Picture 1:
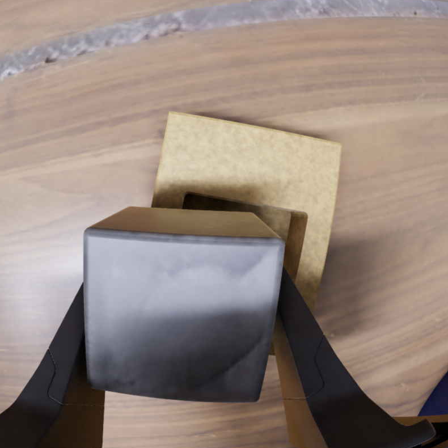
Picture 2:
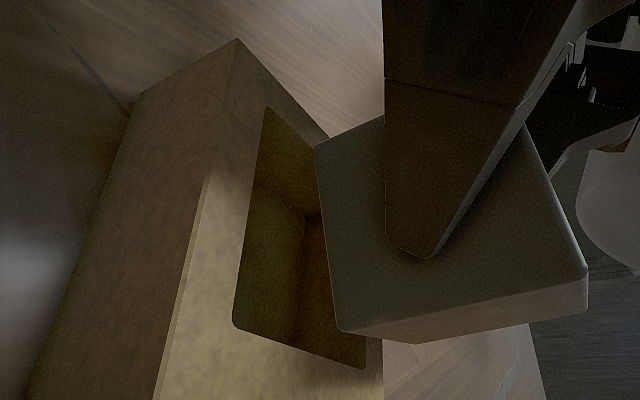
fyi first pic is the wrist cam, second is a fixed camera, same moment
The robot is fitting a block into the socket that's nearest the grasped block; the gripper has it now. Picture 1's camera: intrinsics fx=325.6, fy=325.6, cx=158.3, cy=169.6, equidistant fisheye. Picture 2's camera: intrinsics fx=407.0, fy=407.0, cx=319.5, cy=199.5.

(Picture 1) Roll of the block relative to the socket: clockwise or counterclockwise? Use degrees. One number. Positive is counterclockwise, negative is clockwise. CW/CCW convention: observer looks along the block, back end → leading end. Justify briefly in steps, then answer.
Across its leading end, its midline runs from [125, 266] to [249, 273]
Matched to the socket, that would run from [126, 258] to [247, 281]
So it's rolled about 8° counterclockwise
Answer: 8

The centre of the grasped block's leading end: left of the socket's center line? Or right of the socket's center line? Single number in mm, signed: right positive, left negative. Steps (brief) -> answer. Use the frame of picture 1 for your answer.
Leading end at [186, 271], socket at [235, 266]
Gap along the axis ≈ 3.7 mm
Pushed straight in, it lands at [187, 269]
Its miss has a component of 48.8 px left
Scale that way ≈ 2.28 px/mm
Offset = 48.8 / 2.28 = 21.4 mm
Answer: -21.4

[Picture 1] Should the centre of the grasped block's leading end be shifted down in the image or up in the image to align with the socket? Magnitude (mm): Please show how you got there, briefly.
Leading end at [186, 271], socket at [235, 266]
Gap along the axis ≈ 3.7 mm
Pushed straight in, it lands at [187, 269]
Its miss has a component of 2.5 px down in the image
Scale that way ≈ 2.22 px/mm
Offset = 2.5 / 2.22 = 1.1 mm
Answer: up, 1.1 mm

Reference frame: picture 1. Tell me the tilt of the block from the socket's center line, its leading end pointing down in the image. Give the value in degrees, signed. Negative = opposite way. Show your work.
Leading end at [186, 271]
50 mm back along its center line: [177, 324]
If it were straight, that would be at [183, 305]
The difference has a component of 19.2 px down in the image
At about 3.28 px/mm, that's 19.2 / 3.28 = 5.9 mm
Its back end leans asin(5.9 / 50) = 7° that way, so its leading end points up in the image
Answer: -7

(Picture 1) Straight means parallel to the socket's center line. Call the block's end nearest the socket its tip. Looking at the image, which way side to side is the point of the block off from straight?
Right

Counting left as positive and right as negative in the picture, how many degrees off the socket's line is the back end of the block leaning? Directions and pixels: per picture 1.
2°

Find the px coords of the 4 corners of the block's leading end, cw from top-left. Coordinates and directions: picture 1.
[127, 205], [254, 212], [242, 328], [124, 320]

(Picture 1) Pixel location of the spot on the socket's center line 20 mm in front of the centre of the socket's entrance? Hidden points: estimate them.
[242, 275]

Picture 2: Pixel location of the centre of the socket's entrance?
[318, 244]

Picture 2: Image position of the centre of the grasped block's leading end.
[364, 252]

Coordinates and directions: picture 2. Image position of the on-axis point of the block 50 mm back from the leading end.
[533, 199]

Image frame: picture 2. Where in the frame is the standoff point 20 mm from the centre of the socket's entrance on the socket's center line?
[385, 230]

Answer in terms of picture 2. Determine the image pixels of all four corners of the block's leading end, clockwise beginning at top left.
[310, 144], [382, 204], [412, 345], [334, 332]

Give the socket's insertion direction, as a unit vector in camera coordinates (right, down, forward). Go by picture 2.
[-0.84, 0.23, 0.48]

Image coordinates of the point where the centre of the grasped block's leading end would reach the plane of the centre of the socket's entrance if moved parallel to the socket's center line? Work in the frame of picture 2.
[354, 254]

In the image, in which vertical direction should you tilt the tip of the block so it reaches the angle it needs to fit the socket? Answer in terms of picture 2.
Up

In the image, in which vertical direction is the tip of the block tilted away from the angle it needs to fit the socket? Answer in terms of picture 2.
Down

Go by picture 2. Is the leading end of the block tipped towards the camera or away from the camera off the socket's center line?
towards
